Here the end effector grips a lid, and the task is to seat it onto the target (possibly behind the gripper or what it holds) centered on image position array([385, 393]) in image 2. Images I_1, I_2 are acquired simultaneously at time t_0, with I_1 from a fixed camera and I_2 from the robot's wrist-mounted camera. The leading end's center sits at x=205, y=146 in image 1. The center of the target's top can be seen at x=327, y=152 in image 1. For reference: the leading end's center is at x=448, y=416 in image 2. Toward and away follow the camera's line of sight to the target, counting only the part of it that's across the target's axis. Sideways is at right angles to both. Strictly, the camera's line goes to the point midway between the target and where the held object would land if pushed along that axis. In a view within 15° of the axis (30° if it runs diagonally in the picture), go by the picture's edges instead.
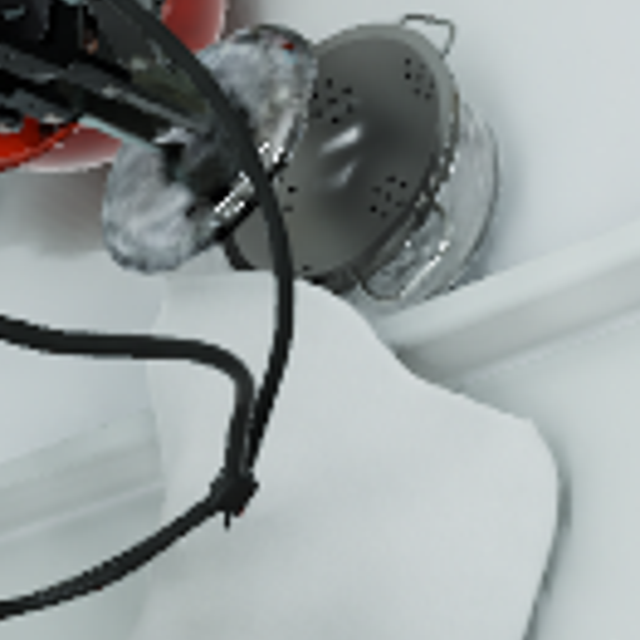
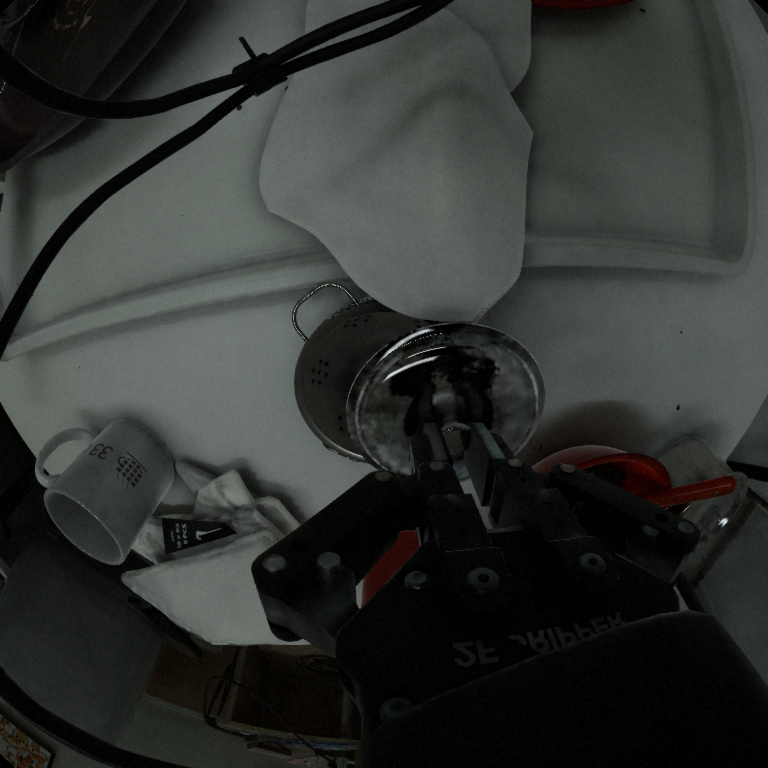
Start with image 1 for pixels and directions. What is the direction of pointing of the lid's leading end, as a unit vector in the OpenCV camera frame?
[0.59, 0.54, 0.61]

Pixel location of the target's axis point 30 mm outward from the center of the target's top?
x=268, y=109

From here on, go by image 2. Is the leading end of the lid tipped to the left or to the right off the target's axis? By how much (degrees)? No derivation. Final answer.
Left, 1.6°

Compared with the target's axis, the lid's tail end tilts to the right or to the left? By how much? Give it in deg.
Right, 1.6°

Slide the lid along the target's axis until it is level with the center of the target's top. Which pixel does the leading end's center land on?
x=442, y=390

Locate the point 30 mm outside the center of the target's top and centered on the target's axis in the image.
x=383, y=423

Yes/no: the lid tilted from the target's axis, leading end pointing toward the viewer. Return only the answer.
Yes

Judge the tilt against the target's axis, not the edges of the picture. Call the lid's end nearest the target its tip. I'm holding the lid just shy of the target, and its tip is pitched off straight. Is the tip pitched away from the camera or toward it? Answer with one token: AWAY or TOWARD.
TOWARD

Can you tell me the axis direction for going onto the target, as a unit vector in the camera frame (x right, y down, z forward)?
[0.03, -0.45, 0.89]

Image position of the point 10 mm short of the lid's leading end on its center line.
x=452, y=429

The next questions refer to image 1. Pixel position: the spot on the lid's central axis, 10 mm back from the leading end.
x=184, y=130

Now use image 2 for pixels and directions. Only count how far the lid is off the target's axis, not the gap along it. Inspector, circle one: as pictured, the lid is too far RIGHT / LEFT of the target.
Right

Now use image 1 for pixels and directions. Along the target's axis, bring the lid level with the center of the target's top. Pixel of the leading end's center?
x=257, y=182

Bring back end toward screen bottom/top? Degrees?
Toward screen bottom, 3.1°

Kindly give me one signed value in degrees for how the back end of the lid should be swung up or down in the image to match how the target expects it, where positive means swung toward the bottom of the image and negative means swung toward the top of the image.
+3.1°
